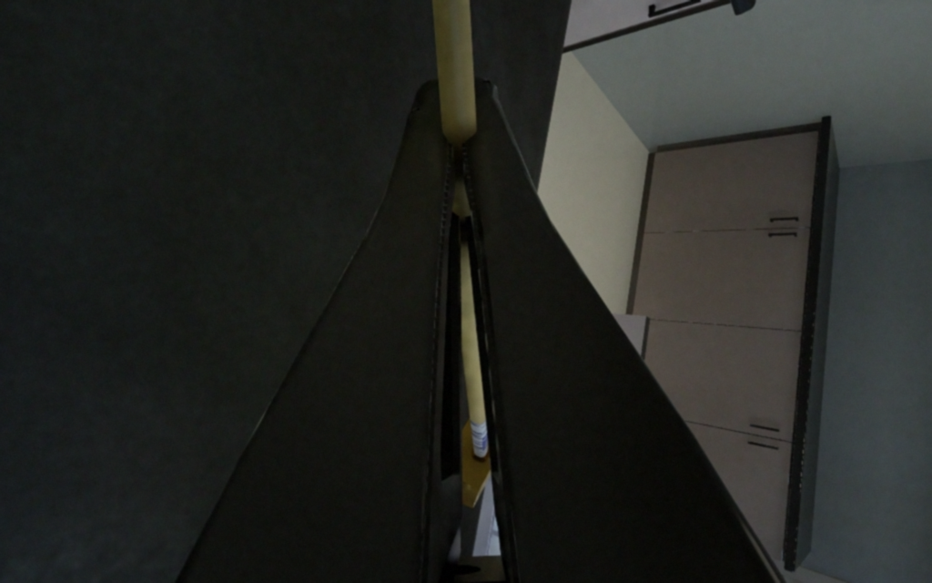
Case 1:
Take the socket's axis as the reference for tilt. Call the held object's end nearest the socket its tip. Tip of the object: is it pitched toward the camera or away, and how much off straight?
Away, 5.7°
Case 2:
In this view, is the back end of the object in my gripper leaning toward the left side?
Yes
